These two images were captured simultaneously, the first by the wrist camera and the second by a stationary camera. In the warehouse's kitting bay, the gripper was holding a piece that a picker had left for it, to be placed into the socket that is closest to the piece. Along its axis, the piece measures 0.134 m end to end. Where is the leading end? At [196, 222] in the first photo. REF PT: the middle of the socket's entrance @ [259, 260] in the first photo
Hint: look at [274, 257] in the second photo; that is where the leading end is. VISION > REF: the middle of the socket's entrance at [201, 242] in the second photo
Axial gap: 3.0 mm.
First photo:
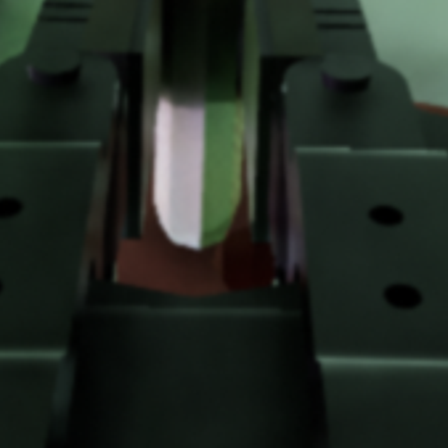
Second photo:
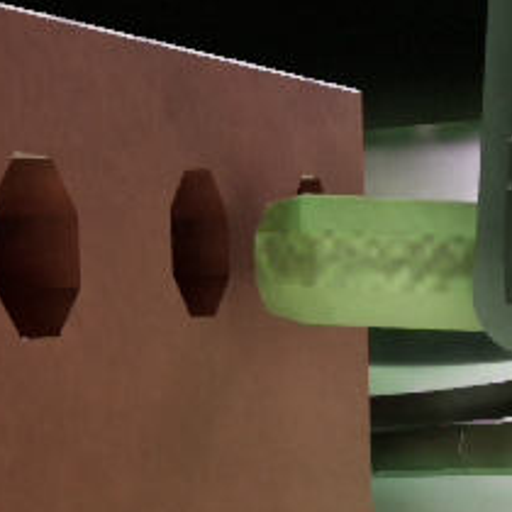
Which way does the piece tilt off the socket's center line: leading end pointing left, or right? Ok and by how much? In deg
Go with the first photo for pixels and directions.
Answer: left, 1°
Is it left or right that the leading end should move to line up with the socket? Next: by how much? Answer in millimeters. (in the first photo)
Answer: right, 8.7 mm
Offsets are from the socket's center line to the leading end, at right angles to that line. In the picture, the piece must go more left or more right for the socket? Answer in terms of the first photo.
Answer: More right
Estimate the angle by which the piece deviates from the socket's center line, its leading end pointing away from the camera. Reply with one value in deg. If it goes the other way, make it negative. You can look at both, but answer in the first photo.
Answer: -2
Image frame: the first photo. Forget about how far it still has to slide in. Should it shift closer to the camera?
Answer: Yes
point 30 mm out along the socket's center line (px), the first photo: [261, 81]
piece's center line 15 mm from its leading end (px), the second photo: [430, 263]
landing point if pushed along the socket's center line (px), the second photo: [242, 258]
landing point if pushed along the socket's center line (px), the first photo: [196, 239]
